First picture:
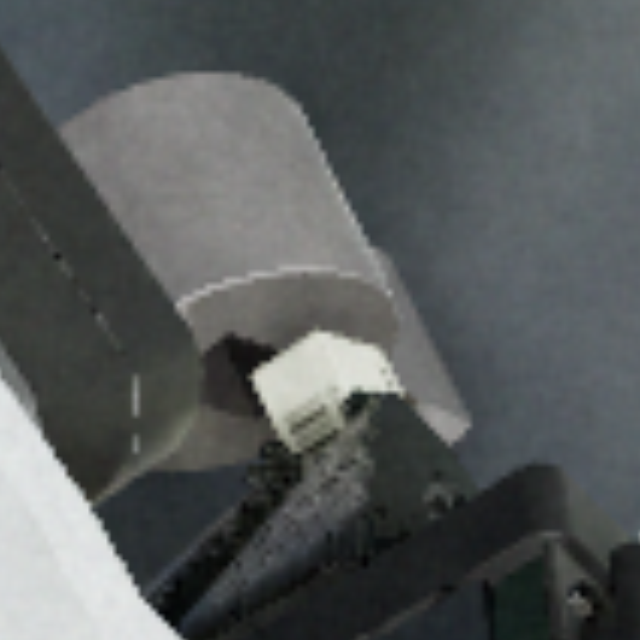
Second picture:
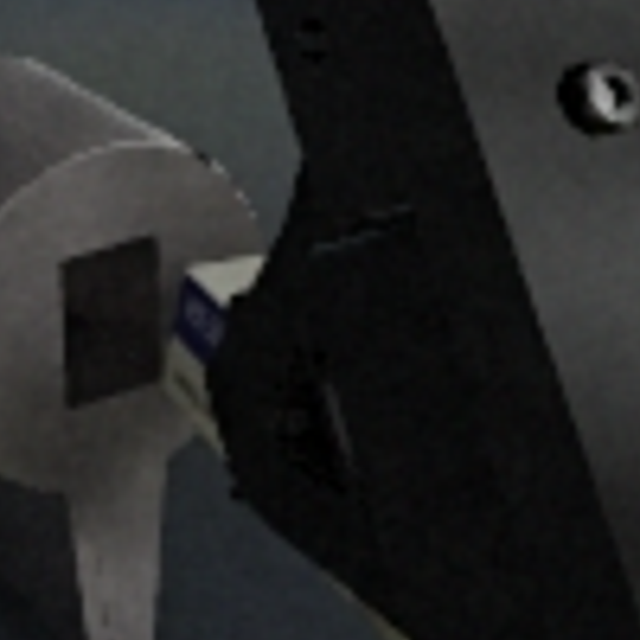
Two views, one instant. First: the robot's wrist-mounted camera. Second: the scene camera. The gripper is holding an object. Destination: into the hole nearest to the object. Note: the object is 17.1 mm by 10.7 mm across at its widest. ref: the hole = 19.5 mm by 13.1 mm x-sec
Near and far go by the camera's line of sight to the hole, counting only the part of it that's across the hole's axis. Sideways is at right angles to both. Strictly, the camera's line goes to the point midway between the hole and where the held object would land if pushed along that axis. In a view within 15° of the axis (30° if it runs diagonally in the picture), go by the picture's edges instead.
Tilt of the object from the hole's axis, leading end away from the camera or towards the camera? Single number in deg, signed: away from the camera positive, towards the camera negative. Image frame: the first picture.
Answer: -9

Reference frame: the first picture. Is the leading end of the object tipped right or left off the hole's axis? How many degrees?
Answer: 3° left

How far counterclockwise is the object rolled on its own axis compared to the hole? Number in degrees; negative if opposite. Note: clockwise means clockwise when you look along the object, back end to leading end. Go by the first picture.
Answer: -6

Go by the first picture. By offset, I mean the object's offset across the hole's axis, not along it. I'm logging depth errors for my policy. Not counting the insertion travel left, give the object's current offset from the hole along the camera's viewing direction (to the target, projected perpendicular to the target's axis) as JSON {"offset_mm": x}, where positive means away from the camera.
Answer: {"offset_mm": -4}

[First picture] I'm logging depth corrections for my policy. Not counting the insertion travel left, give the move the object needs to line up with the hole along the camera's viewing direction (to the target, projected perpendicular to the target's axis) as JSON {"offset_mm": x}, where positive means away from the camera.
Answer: {"offset_mm": 4}
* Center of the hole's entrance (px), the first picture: (242, 379)
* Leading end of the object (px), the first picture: (315, 360)
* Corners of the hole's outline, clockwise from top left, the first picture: (157, 391), (228, 332), (325, 366), (256, 421)
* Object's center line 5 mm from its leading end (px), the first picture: (332, 394)
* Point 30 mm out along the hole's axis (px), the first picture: (323, 576)
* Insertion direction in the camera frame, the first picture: [-0.34, -0.64, 0.69]
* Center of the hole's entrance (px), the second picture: (111, 322)
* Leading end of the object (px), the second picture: (210, 321)
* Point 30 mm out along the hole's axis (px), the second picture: (282, 455)
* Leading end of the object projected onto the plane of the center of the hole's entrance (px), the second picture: (188, 305)
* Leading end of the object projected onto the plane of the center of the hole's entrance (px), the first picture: (304, 334)
